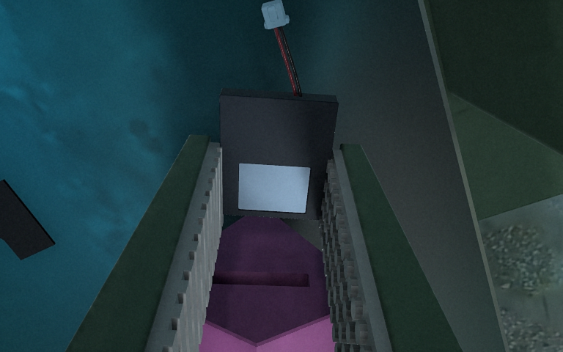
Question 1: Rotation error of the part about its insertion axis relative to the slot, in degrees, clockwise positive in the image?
+2
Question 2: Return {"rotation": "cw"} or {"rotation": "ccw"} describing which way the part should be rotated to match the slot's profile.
{"rotation": "ccw"}
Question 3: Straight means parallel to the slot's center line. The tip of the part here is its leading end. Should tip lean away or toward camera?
toward
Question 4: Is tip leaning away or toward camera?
away
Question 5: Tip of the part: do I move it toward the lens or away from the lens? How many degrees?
Toward the lens, 9°
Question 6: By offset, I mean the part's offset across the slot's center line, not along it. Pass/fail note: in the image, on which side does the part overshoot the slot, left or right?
Right
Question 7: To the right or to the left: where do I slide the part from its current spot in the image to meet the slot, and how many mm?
To the left, 2 mm
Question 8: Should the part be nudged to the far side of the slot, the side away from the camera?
No
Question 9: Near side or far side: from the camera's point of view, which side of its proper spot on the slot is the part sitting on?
Far side
